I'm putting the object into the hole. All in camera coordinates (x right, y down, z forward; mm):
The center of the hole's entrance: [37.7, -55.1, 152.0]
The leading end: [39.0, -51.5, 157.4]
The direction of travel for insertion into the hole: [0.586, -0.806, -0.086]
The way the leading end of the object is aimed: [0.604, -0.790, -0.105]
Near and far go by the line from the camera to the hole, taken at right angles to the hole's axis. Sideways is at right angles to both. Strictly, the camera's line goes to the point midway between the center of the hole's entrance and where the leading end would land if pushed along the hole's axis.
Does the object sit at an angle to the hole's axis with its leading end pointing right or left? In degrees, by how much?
right, 1 degree
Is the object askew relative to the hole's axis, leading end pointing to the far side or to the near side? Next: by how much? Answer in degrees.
near side, 1 degree
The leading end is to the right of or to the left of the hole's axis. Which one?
right
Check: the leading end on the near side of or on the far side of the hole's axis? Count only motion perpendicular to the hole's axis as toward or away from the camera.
far side
